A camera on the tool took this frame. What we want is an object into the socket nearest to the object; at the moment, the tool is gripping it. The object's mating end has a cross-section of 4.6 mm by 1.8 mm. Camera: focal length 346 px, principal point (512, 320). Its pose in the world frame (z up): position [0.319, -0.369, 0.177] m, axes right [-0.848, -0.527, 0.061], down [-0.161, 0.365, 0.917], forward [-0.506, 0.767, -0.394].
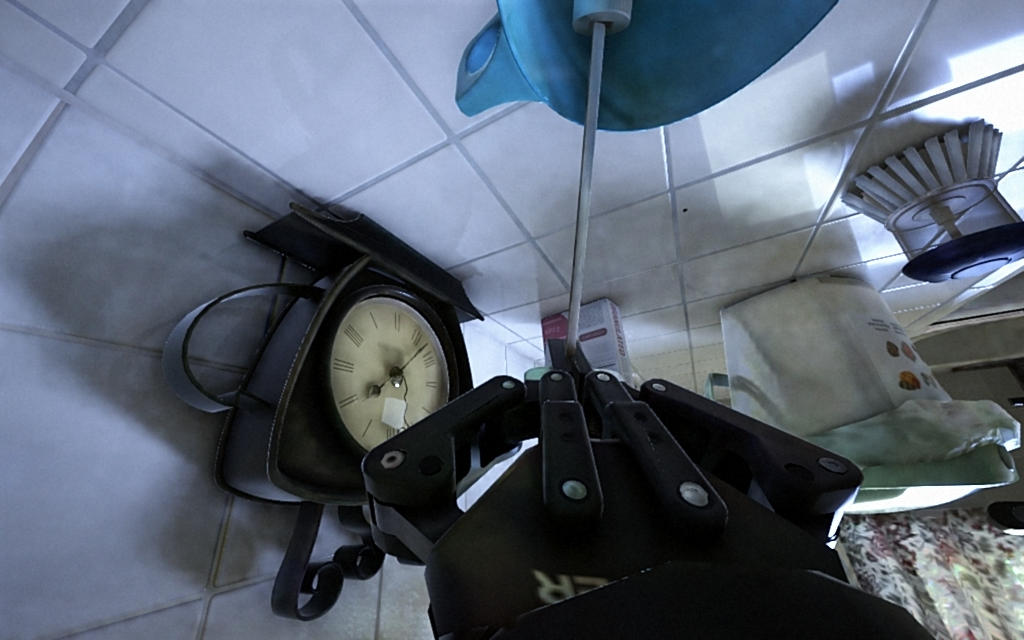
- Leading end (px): (598, 23)
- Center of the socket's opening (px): (600, 24)
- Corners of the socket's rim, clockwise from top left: (590, 20), (615, 21), (610, 28), (586, 28)
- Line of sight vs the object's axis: 69°
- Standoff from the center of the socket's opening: 1 mm
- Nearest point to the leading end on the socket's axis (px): (600, 29)
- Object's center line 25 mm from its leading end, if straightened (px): (591, 111)
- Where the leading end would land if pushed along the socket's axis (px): (599, 19)

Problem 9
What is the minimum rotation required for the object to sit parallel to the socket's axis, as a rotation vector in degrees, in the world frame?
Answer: [-1, -1, 0]

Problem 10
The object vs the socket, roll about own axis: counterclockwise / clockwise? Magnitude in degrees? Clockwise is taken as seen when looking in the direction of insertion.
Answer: Unclear from this view: probably between 33° clockwise and 1° clockwise. I'd look again from closer, or from another side.

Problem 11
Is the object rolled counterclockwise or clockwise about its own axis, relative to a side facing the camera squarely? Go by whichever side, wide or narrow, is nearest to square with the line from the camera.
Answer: Clockwise

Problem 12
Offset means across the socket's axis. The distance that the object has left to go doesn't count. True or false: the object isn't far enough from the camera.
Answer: True

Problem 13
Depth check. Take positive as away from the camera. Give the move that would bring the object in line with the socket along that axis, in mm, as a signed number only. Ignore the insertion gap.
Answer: +4

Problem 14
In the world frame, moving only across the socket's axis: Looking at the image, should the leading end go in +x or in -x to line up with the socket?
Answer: -x

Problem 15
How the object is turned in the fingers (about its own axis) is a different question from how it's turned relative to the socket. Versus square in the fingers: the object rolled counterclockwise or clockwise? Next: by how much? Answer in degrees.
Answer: Hard to tell from this view: somewhere between 30° clockwise and 2° counterclockwise. A closer look or another angle would help.

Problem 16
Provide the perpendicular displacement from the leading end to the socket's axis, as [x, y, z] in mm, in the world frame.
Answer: [-2.8, 1.5, -2.6]

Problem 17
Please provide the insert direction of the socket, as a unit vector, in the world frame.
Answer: [0.31, -0.62, -0.72]

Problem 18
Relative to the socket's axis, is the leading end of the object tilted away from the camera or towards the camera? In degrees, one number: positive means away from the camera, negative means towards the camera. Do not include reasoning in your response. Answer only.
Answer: 1

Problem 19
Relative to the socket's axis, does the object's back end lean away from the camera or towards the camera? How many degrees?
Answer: 1° towards
